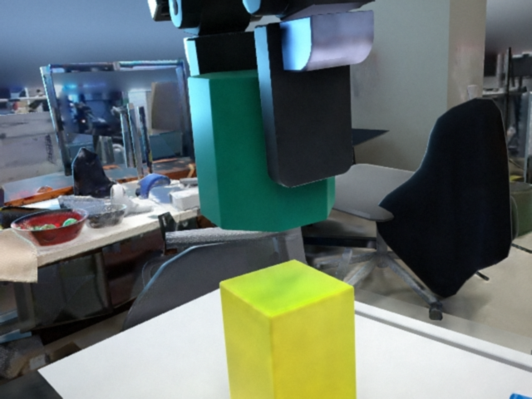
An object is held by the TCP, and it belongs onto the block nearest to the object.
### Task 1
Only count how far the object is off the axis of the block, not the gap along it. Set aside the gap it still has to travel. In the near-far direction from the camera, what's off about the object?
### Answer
It's too far from the camera.
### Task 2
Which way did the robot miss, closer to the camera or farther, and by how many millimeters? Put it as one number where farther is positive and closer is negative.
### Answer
+5.6 mm
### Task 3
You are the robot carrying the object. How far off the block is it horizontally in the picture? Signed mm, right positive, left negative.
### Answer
-3.0 mm
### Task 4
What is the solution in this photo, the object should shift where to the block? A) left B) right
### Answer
B
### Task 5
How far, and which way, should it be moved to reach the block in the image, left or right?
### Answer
3.0 mm right
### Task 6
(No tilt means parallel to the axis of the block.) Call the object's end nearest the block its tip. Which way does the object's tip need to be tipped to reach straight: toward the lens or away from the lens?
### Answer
Toward the lens, by 4.2°.
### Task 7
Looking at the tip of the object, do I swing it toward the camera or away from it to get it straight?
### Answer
Toward
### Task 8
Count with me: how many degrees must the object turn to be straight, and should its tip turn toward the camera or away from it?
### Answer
4.2 degrees, toward the camera.
